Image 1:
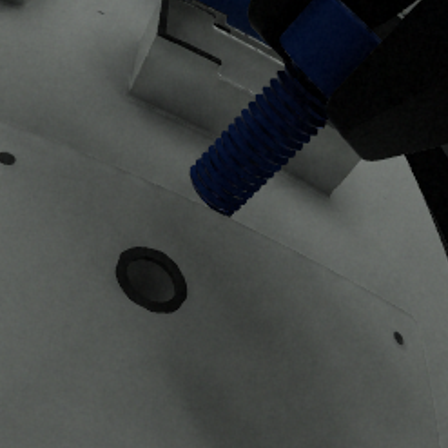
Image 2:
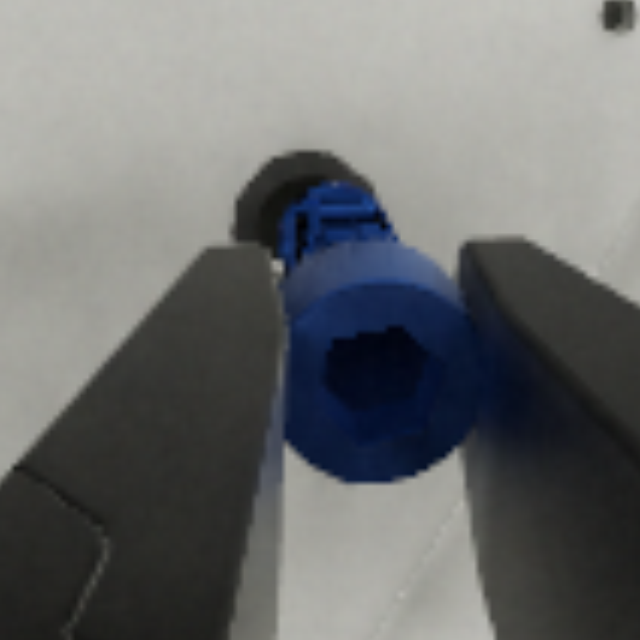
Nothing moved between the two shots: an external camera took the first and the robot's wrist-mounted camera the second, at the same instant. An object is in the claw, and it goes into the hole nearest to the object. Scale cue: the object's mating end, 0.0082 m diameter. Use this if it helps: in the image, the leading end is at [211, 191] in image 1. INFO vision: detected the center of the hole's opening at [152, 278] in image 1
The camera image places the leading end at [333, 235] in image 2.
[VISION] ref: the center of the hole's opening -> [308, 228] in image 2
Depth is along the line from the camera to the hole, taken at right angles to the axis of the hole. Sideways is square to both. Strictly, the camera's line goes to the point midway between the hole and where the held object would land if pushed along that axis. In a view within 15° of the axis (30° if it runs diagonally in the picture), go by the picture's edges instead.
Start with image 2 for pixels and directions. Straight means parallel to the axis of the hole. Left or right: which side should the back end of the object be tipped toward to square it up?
Right
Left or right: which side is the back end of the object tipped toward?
Left
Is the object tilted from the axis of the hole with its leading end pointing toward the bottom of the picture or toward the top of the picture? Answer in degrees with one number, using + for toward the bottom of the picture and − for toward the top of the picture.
-10
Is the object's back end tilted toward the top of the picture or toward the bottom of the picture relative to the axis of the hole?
down
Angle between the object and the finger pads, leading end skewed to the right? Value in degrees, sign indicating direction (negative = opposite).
0
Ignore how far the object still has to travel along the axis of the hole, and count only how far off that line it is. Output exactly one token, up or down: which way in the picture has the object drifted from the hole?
up
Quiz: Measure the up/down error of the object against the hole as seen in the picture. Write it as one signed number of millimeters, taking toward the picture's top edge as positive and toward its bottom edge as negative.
+2.3 mm
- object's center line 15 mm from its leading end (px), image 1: [290, 111]
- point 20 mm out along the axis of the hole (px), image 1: [217, 192]
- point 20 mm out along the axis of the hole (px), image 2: [344, 264]
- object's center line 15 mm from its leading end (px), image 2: [354, 305]
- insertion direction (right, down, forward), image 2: [-0.01, -0.05, 1.00]
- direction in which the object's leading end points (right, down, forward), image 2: [0.04, -0.22, 0.98]
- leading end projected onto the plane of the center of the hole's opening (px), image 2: [296, 200]
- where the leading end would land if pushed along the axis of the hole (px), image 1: [142, 284]
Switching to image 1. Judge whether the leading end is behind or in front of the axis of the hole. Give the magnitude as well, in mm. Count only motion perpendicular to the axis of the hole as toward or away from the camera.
2.5 mm in front
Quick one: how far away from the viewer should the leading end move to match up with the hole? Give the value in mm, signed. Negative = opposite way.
2.5
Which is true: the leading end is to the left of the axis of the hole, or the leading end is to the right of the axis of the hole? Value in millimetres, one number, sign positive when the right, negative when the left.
-0.6
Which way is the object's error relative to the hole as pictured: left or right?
Left
